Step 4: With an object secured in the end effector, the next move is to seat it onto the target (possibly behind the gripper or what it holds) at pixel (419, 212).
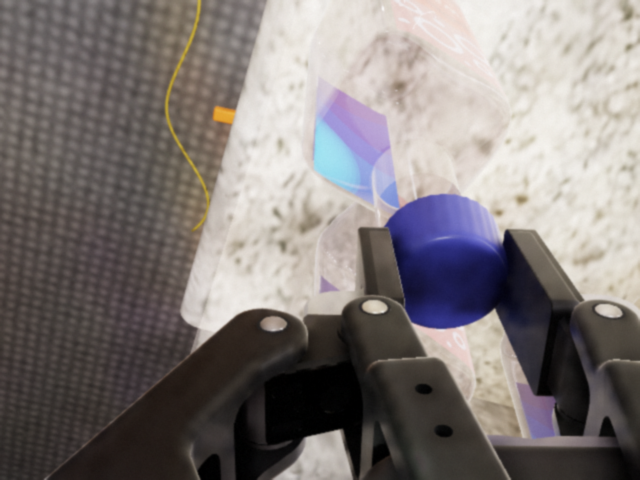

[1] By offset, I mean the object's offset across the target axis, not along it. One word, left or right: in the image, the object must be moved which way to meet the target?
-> left

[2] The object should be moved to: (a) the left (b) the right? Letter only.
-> a

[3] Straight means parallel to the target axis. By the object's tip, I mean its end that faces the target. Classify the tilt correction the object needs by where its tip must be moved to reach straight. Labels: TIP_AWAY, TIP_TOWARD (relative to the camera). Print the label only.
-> TIP_AWAY

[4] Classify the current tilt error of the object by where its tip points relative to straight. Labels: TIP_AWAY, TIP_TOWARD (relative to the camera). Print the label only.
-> TIP_TOWARD

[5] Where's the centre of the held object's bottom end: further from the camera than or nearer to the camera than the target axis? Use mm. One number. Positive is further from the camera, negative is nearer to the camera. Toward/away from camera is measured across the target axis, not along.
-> -4.3

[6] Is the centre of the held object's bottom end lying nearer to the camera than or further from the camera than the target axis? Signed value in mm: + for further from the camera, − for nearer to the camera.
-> -4.3

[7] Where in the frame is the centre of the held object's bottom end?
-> [438, 244]

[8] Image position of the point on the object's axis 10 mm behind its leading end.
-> [443, 268]

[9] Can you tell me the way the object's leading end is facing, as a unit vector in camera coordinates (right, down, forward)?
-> [0.01, -0.59, 0.81]

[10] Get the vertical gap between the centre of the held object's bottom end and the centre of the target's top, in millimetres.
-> 23.8 mm

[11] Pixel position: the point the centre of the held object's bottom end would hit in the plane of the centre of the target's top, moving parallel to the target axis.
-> [428, 197]
